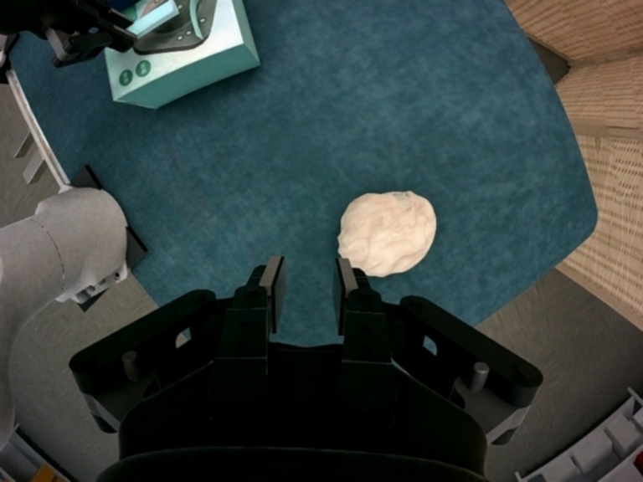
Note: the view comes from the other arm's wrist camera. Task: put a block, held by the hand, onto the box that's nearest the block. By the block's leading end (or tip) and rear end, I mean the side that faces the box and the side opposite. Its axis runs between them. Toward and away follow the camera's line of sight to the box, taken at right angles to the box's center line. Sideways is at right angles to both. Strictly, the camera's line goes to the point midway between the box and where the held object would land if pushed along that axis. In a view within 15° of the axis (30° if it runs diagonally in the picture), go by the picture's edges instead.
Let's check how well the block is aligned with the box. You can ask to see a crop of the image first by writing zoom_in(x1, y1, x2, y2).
zoom_in(40, 0, 280, 240)
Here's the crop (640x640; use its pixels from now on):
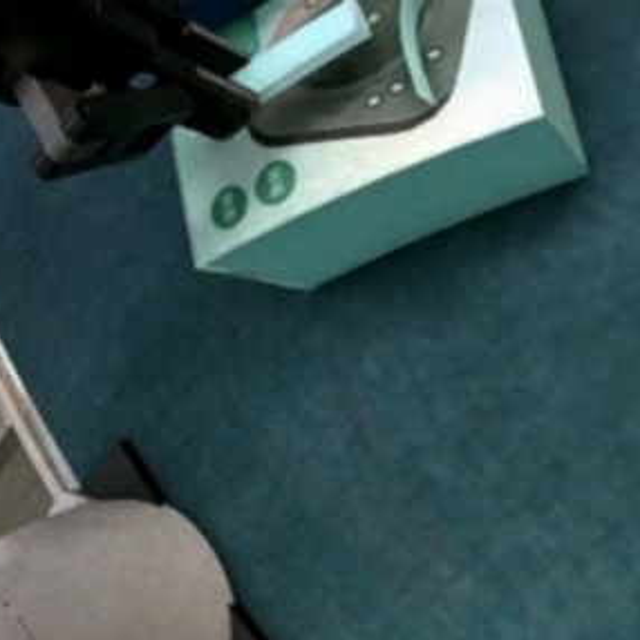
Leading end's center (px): [277, 75]
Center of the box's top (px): [328, 76]
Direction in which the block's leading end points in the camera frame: [0.06, -0.09, 0.99]
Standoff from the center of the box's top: 24 mm
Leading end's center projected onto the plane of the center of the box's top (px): [305, 91]
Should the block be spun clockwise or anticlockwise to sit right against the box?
clockwise
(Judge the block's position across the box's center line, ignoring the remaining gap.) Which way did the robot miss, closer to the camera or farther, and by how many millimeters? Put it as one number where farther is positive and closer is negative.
+5 mm
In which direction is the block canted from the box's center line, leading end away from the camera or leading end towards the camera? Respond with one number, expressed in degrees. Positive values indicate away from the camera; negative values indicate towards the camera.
-10.8
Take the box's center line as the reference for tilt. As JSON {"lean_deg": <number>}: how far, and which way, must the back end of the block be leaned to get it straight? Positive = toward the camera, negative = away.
{"lean_deg": 10.8}
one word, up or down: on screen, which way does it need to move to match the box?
up
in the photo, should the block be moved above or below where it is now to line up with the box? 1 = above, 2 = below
1
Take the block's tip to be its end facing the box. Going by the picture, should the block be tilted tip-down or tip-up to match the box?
tip-up
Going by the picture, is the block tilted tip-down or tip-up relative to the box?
tip-down
